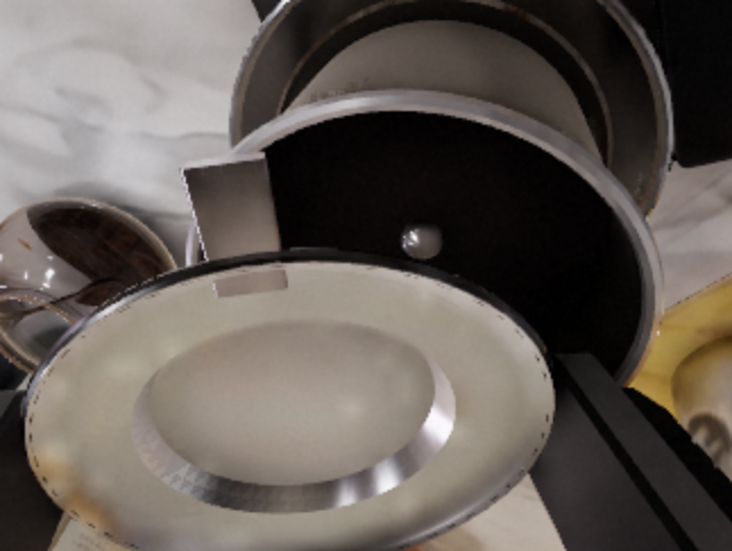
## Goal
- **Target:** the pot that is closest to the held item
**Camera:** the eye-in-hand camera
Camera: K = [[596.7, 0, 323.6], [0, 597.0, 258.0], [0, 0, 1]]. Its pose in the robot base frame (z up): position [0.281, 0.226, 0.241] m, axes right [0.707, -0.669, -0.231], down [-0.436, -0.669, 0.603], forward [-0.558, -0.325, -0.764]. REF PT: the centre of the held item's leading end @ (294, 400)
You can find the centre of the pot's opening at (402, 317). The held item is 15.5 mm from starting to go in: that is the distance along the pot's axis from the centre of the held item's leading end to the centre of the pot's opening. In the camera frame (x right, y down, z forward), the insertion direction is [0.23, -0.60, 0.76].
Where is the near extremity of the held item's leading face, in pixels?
(314, 293)
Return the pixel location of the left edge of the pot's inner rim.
(196, 260)
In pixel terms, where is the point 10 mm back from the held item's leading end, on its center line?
(297, 459)
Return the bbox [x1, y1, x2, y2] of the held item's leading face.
[146, 293, 438, 478]
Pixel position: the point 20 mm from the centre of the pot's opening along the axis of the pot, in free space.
(383, 417)
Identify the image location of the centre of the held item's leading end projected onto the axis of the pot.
(388, 391)
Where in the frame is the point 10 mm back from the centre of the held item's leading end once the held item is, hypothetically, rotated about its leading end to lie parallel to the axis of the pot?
(275, 456)
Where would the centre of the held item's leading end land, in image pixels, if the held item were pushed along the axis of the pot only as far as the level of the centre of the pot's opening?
(318, 329)
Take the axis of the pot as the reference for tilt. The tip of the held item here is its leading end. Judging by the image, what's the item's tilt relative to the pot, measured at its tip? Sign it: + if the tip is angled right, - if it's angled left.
-18°
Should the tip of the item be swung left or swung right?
It should be swung right.
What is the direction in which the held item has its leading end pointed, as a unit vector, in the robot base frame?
[-0.21, 0.23, -0.95]
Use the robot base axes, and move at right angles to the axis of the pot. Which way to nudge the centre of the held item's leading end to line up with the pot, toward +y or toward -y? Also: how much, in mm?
-y, 5.3 mm
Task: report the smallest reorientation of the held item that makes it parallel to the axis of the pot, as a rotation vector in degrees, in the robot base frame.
[-13, -12, 0]
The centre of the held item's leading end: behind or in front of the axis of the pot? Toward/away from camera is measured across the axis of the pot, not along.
Behind
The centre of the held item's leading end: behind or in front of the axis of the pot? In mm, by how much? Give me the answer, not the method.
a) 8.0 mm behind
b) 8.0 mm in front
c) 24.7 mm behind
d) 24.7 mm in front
a
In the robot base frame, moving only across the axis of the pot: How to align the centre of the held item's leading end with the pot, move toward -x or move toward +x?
+x
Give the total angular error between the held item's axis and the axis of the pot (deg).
18°
